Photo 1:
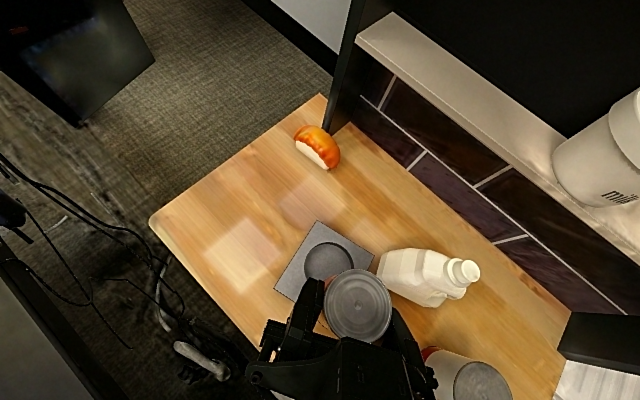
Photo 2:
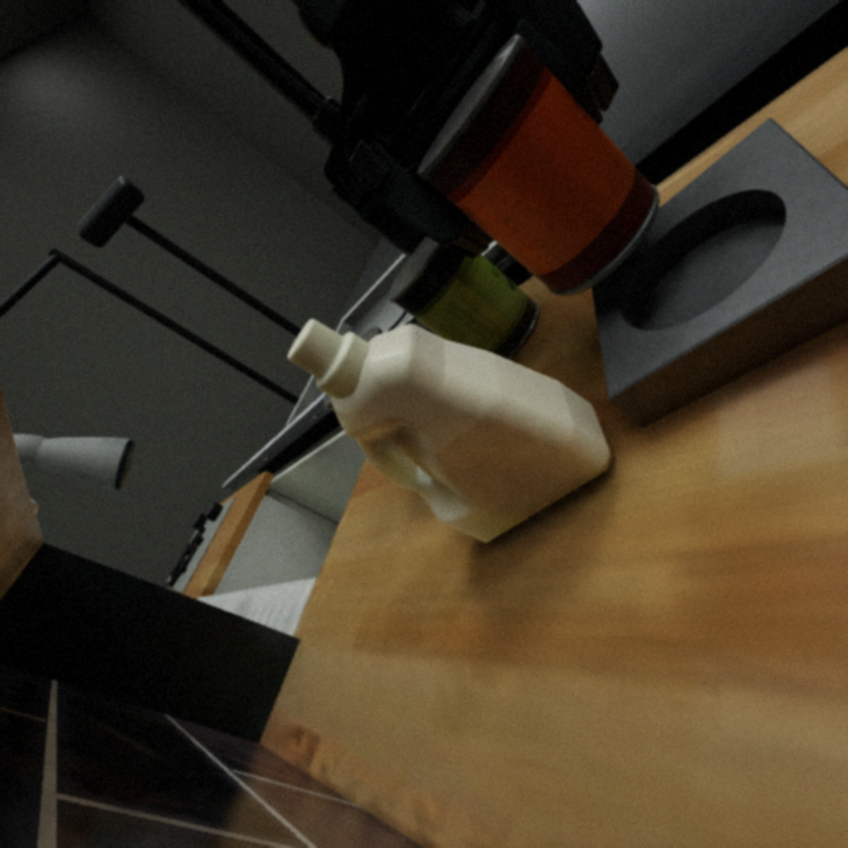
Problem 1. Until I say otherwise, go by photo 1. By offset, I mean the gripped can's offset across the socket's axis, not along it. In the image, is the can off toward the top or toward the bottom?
Bottom
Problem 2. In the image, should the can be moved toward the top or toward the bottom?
Top
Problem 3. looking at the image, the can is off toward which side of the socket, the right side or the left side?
the right side
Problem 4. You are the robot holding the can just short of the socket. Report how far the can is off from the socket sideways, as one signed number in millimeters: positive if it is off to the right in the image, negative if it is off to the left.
+4.6 mm
